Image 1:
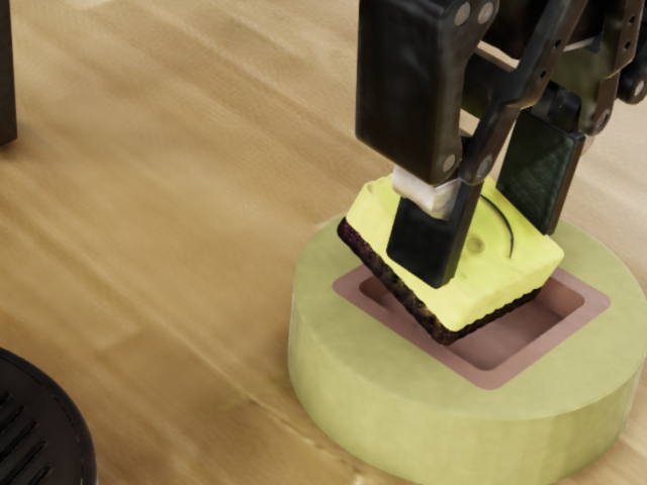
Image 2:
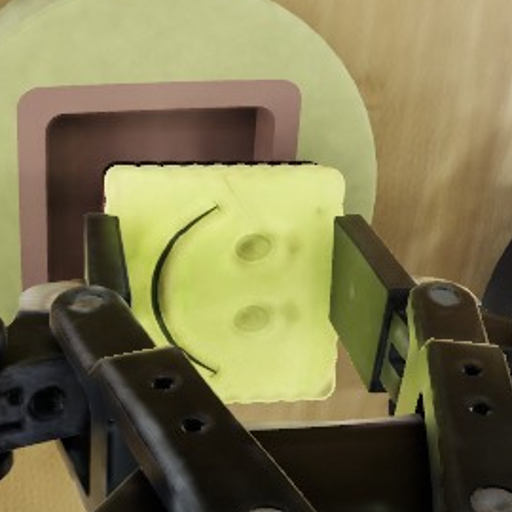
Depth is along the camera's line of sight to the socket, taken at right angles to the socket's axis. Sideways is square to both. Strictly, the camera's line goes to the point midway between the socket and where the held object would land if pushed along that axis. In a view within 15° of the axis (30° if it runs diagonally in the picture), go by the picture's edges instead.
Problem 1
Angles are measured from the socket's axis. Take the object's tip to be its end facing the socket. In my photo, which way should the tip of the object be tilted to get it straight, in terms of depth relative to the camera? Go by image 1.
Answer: Toward the camera

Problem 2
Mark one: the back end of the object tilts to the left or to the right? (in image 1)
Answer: right

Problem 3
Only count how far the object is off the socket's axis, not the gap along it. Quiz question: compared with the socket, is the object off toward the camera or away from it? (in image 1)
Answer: Toward it

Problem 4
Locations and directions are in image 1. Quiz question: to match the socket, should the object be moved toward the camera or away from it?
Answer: Away from it

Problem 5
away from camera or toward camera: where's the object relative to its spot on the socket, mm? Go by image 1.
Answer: toward camera, 3 mm

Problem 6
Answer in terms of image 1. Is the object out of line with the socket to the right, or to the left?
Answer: left

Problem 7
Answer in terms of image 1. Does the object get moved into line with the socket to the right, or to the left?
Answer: right
